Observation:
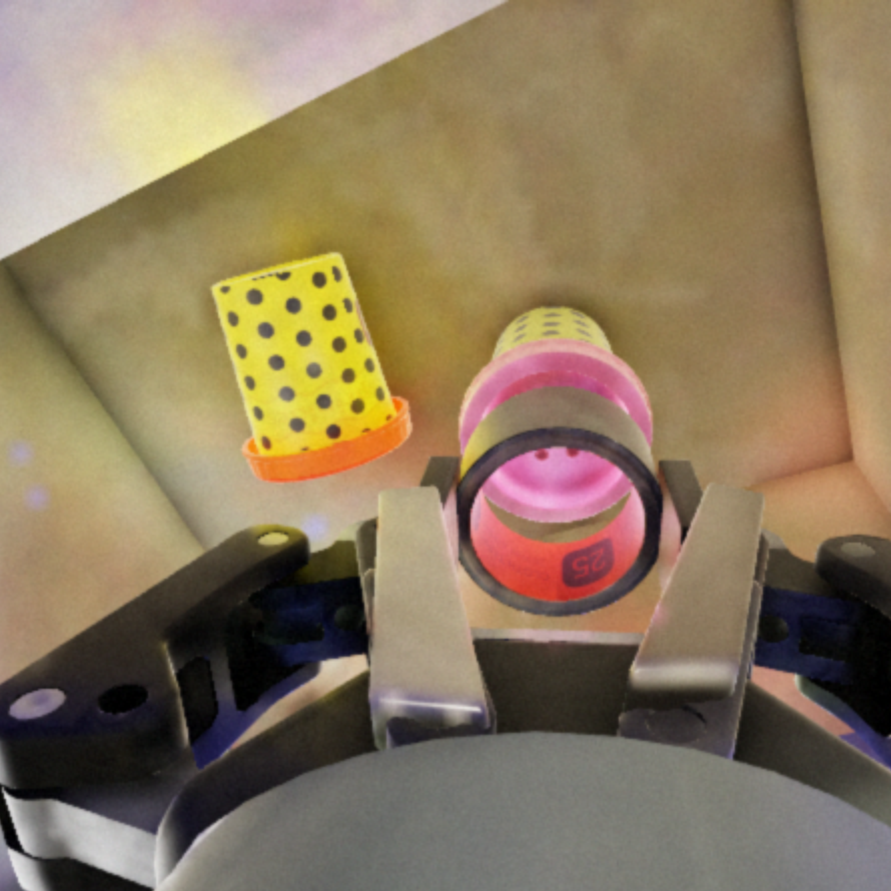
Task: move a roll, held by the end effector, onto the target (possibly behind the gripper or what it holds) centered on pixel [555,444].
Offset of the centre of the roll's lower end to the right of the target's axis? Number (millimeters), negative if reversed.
-0.1
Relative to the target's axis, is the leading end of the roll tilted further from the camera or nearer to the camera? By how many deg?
5° further
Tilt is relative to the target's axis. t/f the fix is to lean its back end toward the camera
false
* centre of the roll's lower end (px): (556, 476)
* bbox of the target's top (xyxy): [460, 355, 652, 524]
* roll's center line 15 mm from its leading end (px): (556, 504)
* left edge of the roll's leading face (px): (461, 479)
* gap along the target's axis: 17.7 mm
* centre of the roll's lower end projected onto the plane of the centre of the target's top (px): (554, 442)
